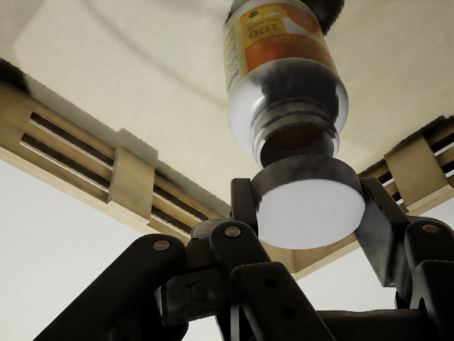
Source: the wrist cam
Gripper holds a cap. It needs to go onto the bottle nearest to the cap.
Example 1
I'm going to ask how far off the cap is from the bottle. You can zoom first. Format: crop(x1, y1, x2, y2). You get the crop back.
crop(160, 10, 440, 290)
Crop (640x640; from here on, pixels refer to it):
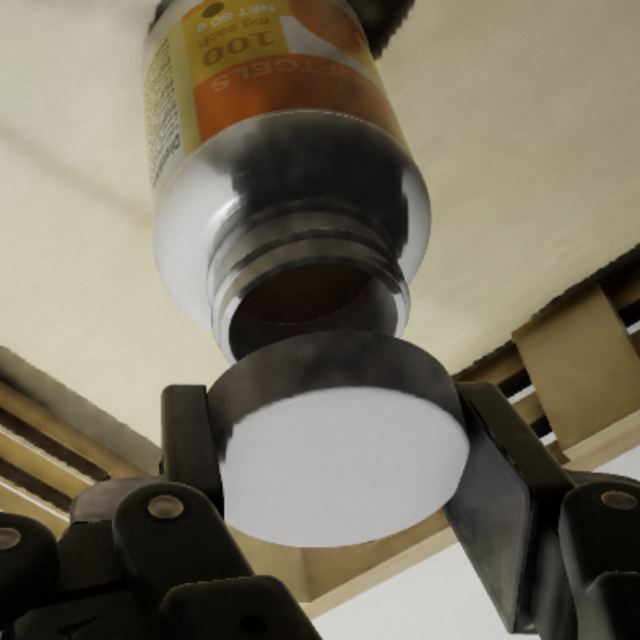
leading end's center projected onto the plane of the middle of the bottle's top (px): (295, 285)
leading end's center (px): (325, 419)
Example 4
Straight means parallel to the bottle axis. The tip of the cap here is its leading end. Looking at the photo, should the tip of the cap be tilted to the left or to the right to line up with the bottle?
To the left.
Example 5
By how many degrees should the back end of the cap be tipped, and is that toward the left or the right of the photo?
3°, toward the right.
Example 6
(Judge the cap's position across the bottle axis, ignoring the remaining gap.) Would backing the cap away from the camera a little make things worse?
No
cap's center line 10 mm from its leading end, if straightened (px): (336, 468)
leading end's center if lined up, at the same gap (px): (344, 464)
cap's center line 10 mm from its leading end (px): (334, 470)
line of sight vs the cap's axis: 51°
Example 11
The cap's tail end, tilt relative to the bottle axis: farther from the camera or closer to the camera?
farther
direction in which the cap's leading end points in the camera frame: [-0.02, -0.74, 0.67]
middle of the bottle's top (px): (313, 330)
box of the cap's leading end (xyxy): [196, 329, 457, 494]
